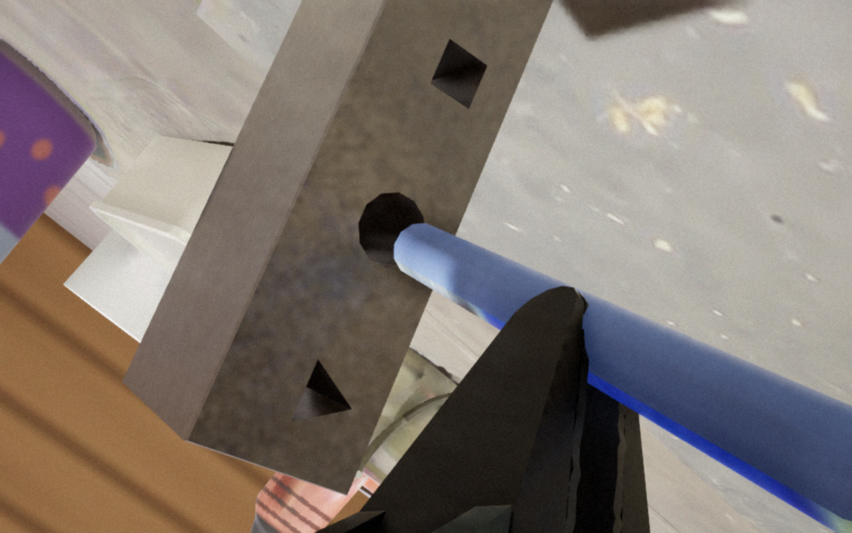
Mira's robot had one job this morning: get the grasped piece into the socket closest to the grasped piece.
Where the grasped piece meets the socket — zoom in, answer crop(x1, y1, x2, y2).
crop(310, 140, 580, 410)
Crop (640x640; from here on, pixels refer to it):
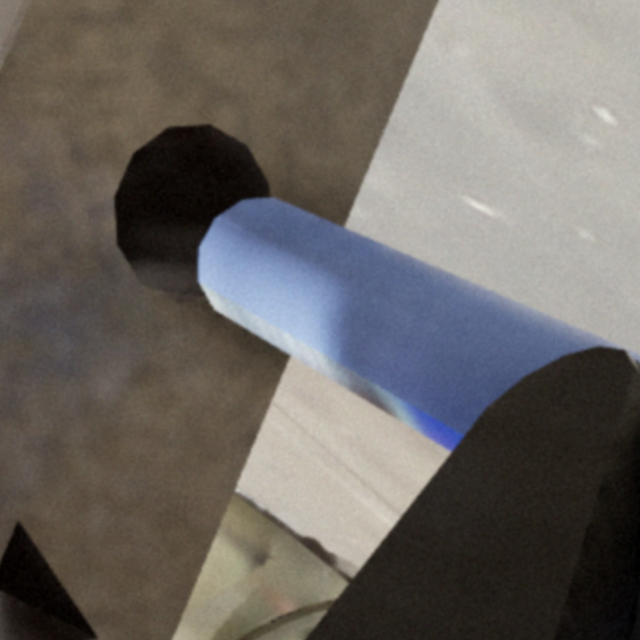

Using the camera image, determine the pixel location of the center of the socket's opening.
(194,213)

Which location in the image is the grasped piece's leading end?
(257,260)

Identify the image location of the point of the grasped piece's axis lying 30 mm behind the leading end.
(484,376)

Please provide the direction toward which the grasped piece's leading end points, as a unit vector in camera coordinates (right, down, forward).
[-0.39, -0.21, 0.90]

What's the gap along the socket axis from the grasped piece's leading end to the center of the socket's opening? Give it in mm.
9 mm

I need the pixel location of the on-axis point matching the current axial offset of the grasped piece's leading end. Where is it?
(257,216)

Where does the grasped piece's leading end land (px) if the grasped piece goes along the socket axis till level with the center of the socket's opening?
(195,255)

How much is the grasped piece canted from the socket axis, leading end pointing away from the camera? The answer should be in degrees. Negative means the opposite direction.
6.4

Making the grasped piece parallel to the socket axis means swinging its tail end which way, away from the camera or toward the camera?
Away

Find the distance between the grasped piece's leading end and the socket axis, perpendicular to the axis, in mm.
3 mm
